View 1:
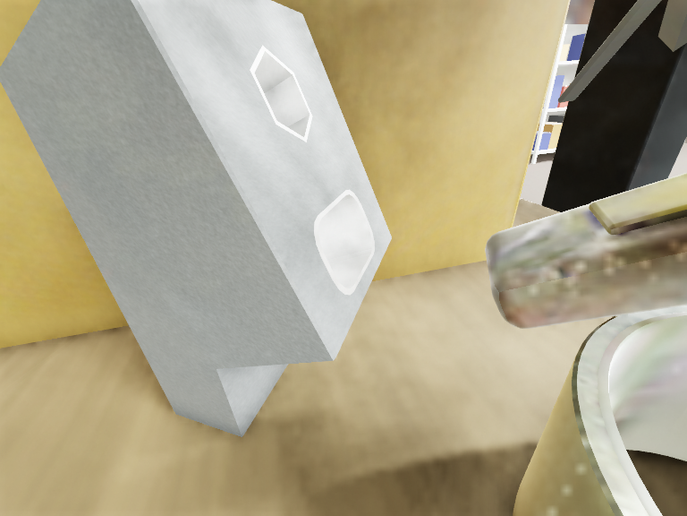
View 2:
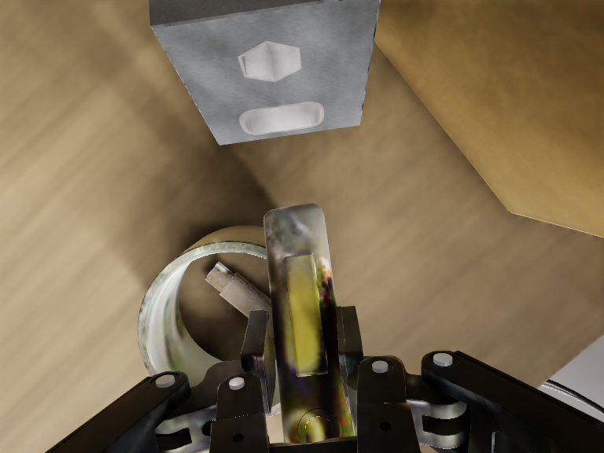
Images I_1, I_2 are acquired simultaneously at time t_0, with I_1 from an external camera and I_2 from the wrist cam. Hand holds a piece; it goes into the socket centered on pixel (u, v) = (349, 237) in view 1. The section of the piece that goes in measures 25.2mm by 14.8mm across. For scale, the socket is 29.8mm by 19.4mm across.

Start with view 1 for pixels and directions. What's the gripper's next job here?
Tilt the piece's tail end 4° toward the bottom of the picture and 3° to the far side, pivoting on its leading end. Turn it 7° clockwise, as seen from its tail end. Shift the piece 19 mm toward the top of the picture and 8 mm to the near side. Then slide it straight in.

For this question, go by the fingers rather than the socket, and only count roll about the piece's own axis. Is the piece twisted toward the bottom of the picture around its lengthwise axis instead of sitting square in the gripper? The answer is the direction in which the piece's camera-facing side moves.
yes

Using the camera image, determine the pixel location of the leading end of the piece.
(491, 281)

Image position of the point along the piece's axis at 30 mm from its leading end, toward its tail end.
(657, 242)

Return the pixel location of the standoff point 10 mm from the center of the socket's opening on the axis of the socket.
(383, 228)

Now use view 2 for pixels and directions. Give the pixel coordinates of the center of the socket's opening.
(282, 119)

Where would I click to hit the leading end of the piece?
(292, 208)

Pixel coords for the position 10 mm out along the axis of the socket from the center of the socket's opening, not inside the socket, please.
(285, 142)

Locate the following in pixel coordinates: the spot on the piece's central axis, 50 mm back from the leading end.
(306, 328)

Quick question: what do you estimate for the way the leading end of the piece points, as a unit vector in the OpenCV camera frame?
[-0.11, -0.94, 0.32]

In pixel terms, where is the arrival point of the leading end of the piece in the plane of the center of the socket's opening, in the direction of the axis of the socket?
(284, 141)

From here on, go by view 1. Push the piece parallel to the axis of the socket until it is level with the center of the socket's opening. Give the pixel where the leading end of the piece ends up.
(376, 300)
